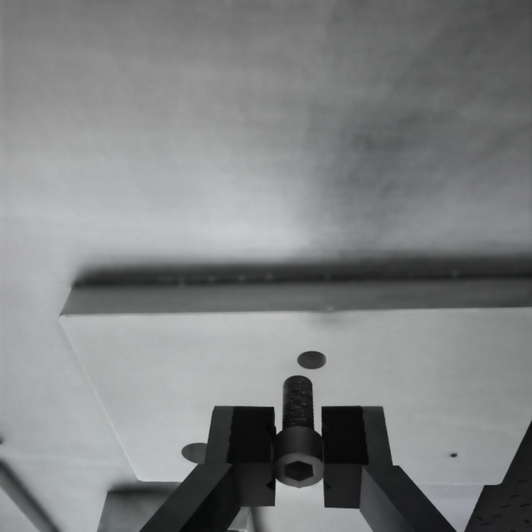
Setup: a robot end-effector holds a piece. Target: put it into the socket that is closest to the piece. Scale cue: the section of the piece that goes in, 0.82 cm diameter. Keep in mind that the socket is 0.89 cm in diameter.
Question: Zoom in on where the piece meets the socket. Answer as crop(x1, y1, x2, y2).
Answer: crop(180, 300, 410, 530)
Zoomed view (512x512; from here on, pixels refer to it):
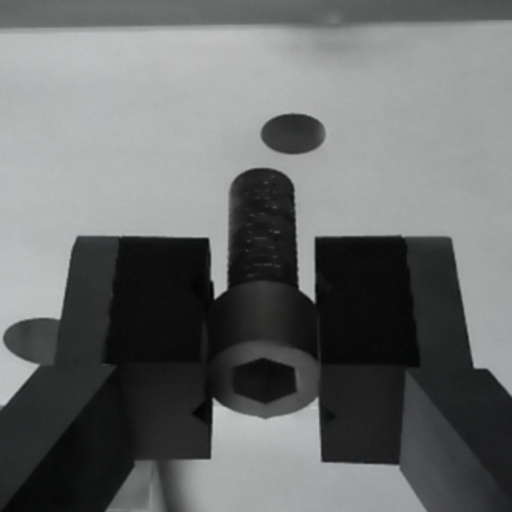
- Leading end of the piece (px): (261, 188)
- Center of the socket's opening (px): (293, 134)
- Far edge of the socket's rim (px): (293, 154)
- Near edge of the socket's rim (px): (293, 114)
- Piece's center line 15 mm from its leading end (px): (262, 282)
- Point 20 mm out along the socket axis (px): (296, 260)
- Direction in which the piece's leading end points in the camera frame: [0.04, -0.52, 0.85]
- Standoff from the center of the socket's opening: 15.5 mm
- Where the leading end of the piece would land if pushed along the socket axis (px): (261, 93)
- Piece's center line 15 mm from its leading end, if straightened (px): (261, 296)

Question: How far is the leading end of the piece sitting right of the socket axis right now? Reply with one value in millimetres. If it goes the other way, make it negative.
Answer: -4.4

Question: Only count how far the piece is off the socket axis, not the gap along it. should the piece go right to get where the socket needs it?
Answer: yes

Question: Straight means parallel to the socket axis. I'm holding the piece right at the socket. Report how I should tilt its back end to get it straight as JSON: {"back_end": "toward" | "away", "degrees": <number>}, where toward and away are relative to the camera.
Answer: {"back_end": "away", "degrees": 10}

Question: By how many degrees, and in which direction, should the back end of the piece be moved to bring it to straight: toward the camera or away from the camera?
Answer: 10°, away from the camera

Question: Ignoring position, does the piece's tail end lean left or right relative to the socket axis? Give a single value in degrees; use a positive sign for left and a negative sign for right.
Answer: -1

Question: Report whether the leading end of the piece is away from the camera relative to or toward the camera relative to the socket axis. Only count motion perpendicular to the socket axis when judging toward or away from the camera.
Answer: Toward
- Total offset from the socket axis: 10.0 mm
